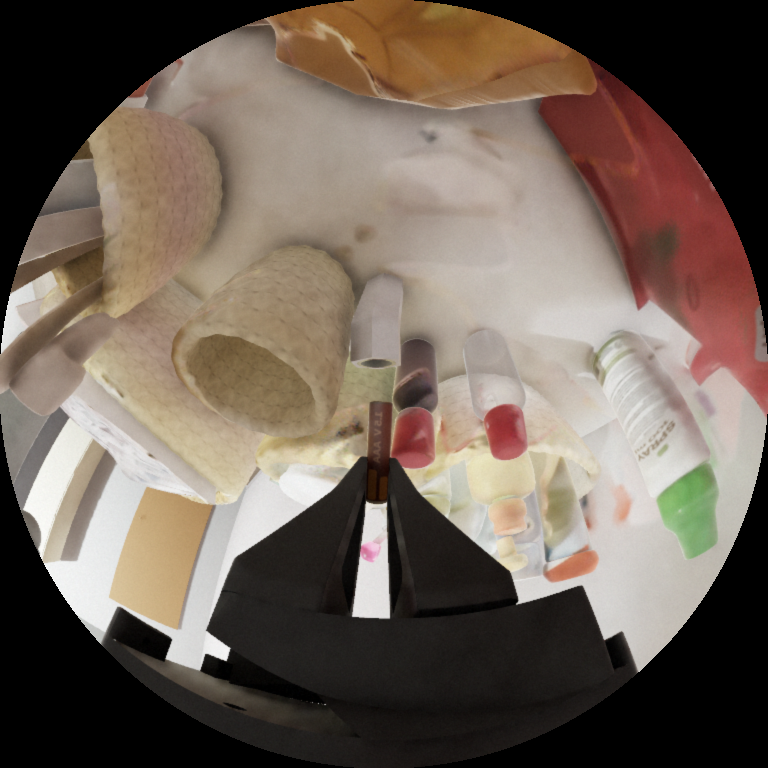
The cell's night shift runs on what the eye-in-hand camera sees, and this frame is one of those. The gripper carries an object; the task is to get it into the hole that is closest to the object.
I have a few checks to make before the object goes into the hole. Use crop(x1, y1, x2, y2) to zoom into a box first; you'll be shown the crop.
crop(260, 320, 460, 520)
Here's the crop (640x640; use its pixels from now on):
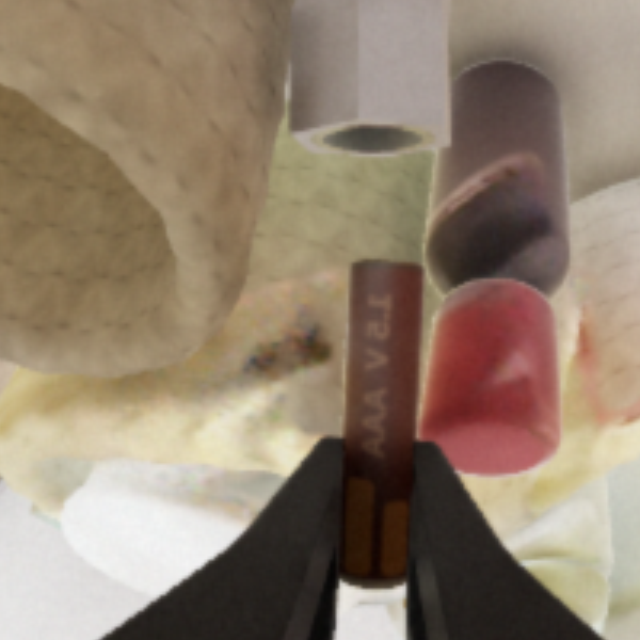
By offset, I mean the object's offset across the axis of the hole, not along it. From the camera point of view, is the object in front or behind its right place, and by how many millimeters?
In front, 7 mm
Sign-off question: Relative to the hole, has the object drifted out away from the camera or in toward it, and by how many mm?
In toward the camera, 7 mm
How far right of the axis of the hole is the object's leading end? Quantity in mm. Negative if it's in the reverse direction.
2
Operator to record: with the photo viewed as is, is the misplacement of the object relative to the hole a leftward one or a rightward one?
Rightward
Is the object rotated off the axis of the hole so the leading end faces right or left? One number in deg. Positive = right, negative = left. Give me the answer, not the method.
3
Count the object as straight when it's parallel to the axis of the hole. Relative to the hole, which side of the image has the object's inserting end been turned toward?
Right
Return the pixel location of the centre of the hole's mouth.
(372, 140)
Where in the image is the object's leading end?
(386, 262)
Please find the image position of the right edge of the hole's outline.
(424, 139)
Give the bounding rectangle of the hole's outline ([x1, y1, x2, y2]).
[321, 127, 424, 150]
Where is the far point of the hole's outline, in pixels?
(373, 150)
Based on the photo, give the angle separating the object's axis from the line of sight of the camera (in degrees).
86
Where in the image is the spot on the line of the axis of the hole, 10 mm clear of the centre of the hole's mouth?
(373, 208)
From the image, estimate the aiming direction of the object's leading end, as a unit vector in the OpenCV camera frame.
[0.04, -0.99, 0.13]
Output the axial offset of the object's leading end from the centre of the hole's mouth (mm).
18
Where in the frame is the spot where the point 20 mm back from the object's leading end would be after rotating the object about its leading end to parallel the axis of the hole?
(388, 412)
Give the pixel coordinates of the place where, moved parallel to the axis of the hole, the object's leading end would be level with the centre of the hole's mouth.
(385, 128)
